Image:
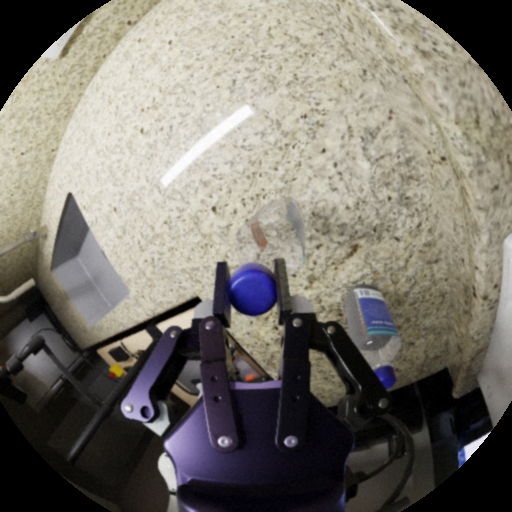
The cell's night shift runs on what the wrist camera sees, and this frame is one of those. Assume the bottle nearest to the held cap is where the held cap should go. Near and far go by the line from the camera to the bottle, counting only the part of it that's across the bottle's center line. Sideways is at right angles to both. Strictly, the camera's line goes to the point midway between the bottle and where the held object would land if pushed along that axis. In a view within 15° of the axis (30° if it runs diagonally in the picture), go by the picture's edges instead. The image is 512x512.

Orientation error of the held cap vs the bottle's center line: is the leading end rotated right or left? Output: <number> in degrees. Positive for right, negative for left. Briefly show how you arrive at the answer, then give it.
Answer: Leading end at (253, 284)
10 mm back along its center line: (253, 290)
If it were straight, that would be at (249, 292)
The difference has a component of 2.2 px right
At about 1.6 px/mm, that's 2.2 / 1.6 = 1.4 mm
Its rear end leans asin(1.4 / 10) = 8° that way, so its leading end points left
=> -8

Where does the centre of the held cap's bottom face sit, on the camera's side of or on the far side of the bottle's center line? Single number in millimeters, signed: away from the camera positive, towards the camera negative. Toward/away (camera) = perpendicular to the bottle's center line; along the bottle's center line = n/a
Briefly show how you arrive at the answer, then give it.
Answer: Leading end at (253, 284), bottle at (261, 267)
Gap along the axis ≈ 25.9 mm
Pushed straight on, it lands at (261, 266)
Its miss has a component of 0.5 px towards the camera
Scale that way ≈ 1.11 px/mm
Offset = 0.5 / 1.11 = 0.5 mm
=> -0.5

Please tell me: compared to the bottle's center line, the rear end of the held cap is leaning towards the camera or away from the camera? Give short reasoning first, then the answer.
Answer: If it were straight, the held cap would be seen about 36° from end-on
It's seen about 21° from end-on
Its rear end leans 36 - 21 = 15° towards the camera, so its leading end points away from the camera
=> Towards
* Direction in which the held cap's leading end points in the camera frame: [0.00, -0.23, 0.97]
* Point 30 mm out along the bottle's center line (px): (251, 288)
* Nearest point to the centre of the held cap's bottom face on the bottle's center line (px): (253, 284)
